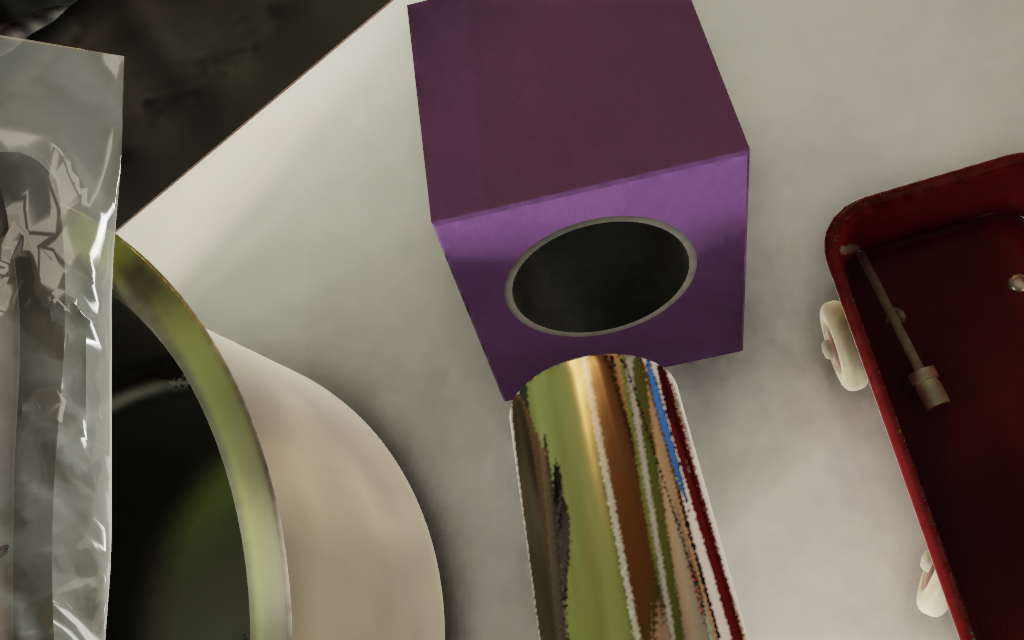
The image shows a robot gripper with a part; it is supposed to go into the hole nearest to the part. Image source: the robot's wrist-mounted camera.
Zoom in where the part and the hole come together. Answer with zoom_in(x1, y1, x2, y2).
zoom_in(270, 70, 840, 640)
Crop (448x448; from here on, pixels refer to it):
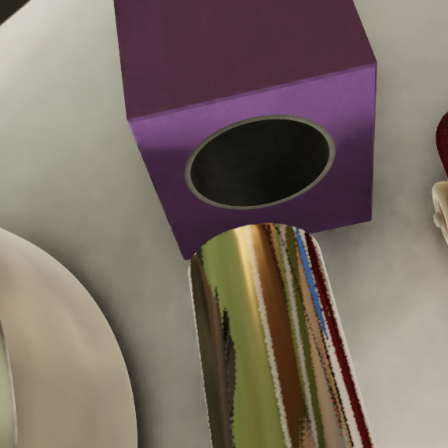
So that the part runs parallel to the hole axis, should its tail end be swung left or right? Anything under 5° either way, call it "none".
none
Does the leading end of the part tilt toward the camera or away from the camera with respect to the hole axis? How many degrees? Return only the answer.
Away, 5°
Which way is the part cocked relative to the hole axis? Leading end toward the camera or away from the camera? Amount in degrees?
Away, 5°
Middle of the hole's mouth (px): (260, 166)
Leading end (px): (254, 263)
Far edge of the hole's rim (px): (267, 203)
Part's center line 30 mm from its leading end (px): (281, 396)
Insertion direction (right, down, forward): [-0.13, -0.81, 0.57]
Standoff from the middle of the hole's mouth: 24.2 mm
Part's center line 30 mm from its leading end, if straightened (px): (283, 402)
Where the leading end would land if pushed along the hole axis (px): (234, 172)
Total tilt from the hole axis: 5°
